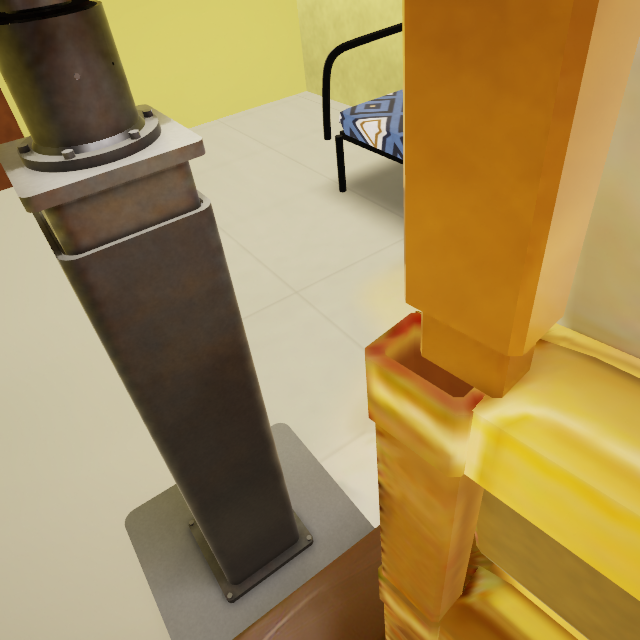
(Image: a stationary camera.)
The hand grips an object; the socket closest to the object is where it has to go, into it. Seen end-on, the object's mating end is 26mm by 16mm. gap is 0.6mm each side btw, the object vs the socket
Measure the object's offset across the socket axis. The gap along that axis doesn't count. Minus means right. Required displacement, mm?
9.5 mm
